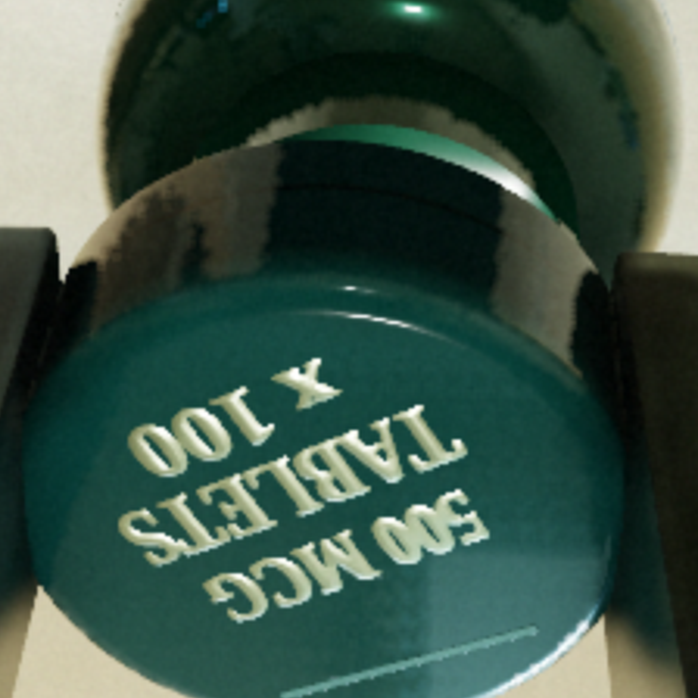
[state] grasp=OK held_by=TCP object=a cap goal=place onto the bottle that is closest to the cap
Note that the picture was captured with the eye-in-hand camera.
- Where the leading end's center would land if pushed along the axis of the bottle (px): (342, 342)

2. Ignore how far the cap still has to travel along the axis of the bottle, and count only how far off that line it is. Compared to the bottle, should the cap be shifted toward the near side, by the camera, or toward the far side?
Toward the near side, 2.5 mm.
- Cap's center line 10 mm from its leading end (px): (326, 480)
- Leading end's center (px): (339, 368)
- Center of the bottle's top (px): (370, 315)

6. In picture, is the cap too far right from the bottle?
No

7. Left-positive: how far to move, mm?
-1.7 mm
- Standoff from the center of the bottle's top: 3.1 mm

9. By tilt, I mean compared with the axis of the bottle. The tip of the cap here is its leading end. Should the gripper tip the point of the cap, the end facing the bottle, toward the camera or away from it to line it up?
Away from it

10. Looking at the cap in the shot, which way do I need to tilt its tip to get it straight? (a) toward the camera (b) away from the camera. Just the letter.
b
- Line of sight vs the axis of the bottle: 35 deg
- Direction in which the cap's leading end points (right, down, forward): [0.03, -0.48, 0.88]
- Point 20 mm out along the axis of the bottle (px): (348, 512)
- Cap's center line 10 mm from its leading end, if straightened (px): (326, 465)
